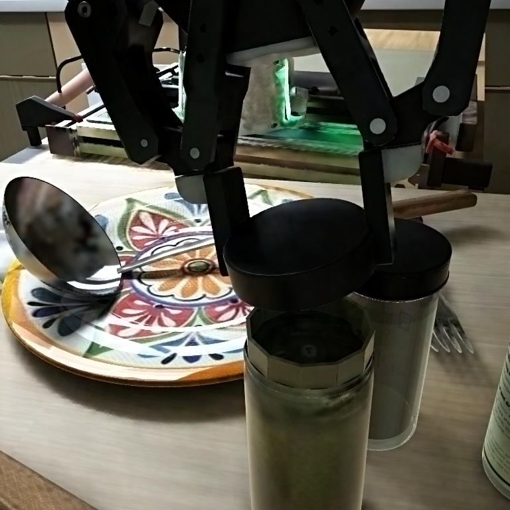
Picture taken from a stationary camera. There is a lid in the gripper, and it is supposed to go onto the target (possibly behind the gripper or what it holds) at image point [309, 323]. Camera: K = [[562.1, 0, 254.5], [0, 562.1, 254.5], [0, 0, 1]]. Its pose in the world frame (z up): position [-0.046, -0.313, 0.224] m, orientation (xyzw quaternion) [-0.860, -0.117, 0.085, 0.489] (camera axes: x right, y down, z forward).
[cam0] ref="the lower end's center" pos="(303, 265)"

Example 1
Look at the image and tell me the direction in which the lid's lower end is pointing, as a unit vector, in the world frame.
[0.20, 0.06, -0.98]
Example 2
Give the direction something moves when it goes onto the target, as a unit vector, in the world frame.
[0.00, 0.00, -1.00]
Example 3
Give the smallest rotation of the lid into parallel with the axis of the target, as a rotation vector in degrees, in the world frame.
[-4, 12, 0]
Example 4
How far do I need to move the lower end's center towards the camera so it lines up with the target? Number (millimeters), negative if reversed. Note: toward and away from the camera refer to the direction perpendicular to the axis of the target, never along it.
+8
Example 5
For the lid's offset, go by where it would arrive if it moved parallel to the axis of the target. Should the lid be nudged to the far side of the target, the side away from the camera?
No
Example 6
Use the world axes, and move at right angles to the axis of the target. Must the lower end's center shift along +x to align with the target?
Yes
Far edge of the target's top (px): (309, 287)
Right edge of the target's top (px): (374, 325)
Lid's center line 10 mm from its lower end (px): (297, 241)
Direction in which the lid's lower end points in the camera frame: [0.24, 0.84, 0.49]
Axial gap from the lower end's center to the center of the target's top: 19 mm
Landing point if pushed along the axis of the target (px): (302, 310)
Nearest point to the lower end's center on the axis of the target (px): (310, 277)
